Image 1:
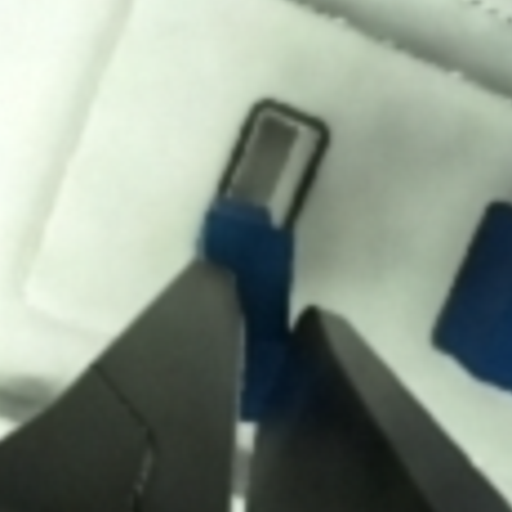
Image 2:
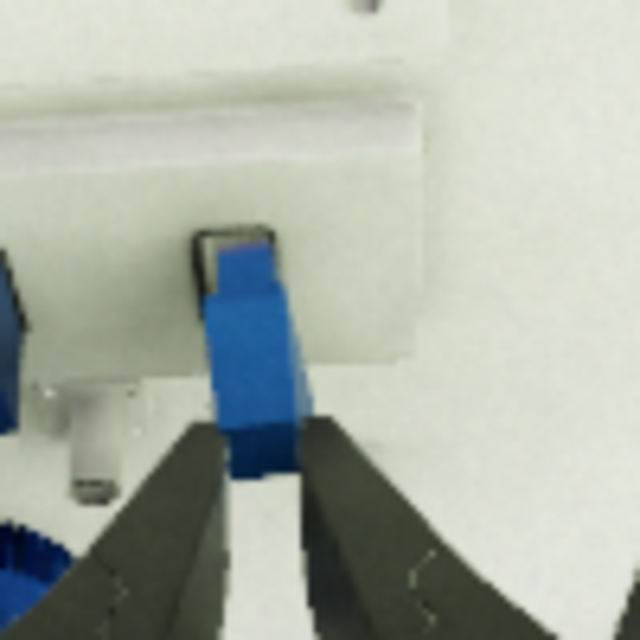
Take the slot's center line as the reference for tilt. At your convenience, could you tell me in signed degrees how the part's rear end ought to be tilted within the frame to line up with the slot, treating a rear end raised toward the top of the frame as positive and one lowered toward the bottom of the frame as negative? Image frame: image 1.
+11°
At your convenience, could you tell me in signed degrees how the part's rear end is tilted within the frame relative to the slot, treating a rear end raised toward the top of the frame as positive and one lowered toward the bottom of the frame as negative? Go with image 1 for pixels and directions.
-11°
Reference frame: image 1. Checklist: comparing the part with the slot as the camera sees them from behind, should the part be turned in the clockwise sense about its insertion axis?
Yes
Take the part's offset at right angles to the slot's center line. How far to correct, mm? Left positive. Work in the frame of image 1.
-6.4 mm
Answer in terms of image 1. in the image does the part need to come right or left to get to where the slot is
right
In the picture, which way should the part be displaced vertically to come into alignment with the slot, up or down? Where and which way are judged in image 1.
Up
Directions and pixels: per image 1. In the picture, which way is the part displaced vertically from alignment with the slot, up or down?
Down
